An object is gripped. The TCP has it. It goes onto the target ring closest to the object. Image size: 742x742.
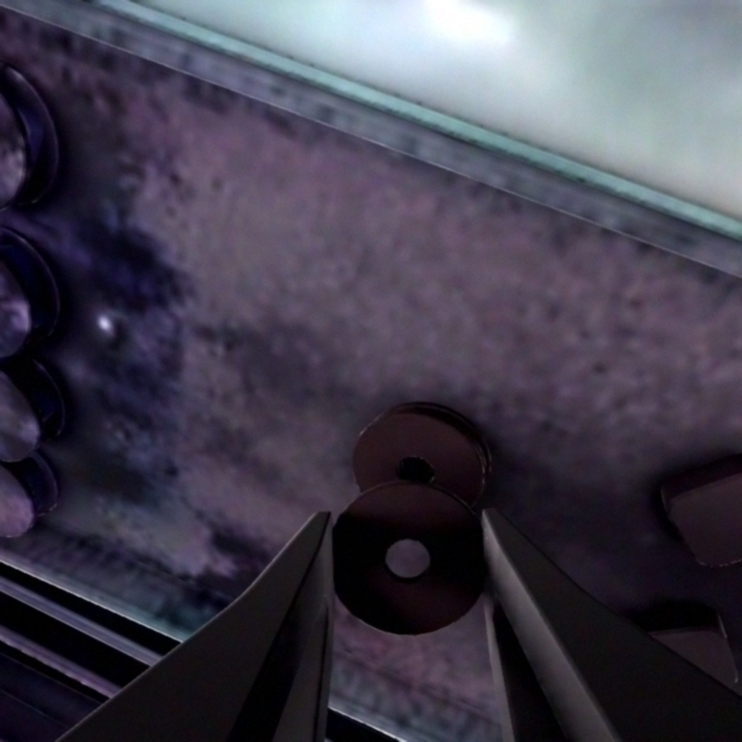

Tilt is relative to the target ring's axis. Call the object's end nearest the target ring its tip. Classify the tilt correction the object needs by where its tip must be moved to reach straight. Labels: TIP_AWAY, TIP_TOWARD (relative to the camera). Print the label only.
TIP_TOWARD

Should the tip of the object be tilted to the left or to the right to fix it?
The tip should be tilted to the right.

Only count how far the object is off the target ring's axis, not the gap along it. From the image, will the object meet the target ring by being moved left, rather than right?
Yes

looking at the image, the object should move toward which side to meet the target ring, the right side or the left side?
the left side

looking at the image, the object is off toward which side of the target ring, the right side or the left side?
the right side
